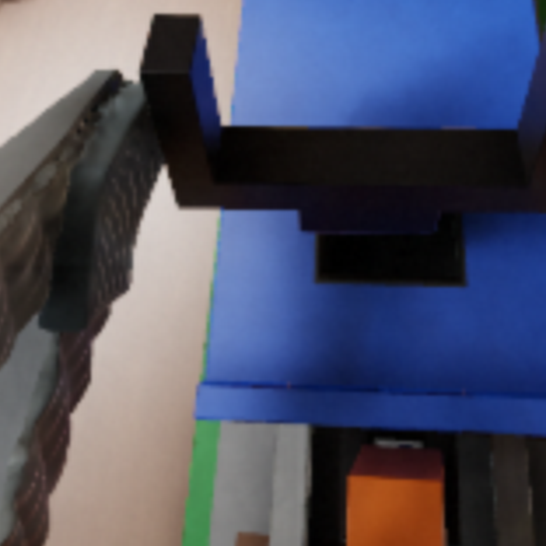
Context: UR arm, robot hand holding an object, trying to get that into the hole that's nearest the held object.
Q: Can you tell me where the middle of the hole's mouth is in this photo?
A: [388, 239]
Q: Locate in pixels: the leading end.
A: [366, 210]
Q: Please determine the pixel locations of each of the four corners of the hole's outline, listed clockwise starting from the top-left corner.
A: [322, 203], [455, 204], [459, 278], [320, 275]
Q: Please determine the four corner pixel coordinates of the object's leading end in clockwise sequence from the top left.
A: [304, 184], [428, 185], [432, 237], [301, 236]
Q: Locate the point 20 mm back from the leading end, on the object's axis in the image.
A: [370, 143]
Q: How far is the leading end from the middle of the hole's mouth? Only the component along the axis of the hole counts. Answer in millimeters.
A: Unclear when looking along the axis: about 0 to 12 mm. A look from the side would help.
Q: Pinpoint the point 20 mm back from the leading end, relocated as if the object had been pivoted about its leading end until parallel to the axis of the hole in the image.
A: [353, 196]
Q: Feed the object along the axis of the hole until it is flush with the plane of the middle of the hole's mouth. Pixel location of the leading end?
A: [372, 215]
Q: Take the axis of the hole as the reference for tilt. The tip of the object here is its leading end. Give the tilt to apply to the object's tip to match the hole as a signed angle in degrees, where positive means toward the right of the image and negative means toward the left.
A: +7°
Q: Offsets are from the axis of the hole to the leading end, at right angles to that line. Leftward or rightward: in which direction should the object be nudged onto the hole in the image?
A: Rightward
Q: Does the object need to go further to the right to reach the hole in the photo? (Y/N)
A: Y
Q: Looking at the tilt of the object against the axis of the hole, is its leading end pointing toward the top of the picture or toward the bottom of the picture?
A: down
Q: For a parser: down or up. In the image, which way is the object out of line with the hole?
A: up
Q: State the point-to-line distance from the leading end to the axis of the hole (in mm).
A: 4.2
